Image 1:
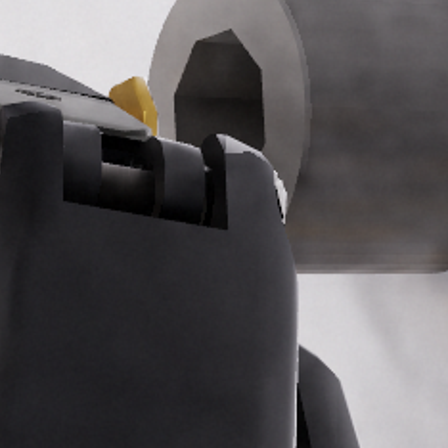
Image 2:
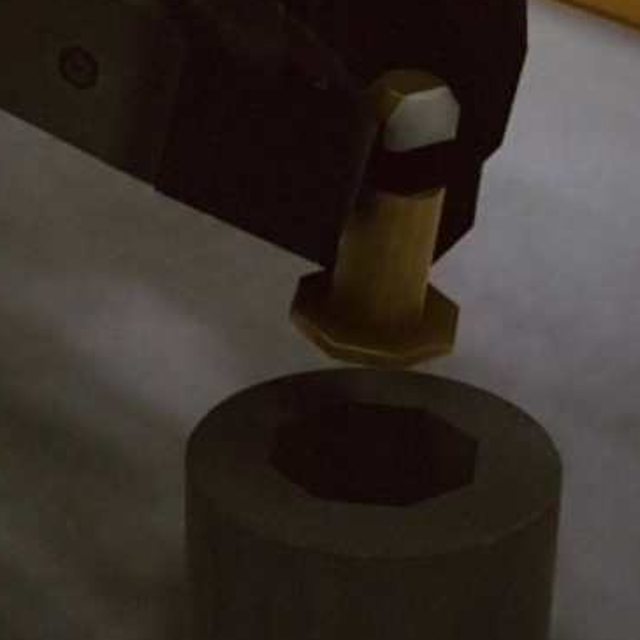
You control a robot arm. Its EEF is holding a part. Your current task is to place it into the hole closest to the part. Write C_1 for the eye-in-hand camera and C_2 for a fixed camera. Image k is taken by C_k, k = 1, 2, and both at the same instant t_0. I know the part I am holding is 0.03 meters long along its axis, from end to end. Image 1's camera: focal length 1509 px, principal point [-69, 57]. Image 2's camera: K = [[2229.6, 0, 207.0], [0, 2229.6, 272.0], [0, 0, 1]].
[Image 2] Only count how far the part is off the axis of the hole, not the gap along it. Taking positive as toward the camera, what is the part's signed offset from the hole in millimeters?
-4.9 mm
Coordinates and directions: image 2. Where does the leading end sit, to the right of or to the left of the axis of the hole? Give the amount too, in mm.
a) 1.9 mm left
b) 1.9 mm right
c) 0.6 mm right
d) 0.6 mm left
d
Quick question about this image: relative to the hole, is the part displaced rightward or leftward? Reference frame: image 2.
It's displaced leftward.
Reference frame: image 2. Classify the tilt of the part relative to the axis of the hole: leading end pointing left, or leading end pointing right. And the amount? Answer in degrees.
left, 6°
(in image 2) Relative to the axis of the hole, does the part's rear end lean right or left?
right
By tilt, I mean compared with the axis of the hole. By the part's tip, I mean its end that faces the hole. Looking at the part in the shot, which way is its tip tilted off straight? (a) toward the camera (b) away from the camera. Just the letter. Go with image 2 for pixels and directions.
b
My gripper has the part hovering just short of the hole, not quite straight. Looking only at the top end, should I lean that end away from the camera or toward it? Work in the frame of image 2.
Away from the camera.
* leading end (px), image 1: [133, 150]
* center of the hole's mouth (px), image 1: [217, 117]
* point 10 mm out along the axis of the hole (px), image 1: [150, 115]
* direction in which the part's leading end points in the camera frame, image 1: [0.97, 0.12, 0.21]
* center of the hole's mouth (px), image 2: [373, 452]
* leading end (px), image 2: [373, 323]
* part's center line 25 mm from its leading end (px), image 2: [408, 122]
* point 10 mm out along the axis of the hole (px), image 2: [376, 371]
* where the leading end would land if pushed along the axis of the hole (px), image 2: [368, 430]
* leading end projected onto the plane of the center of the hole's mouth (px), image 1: [222, 153]
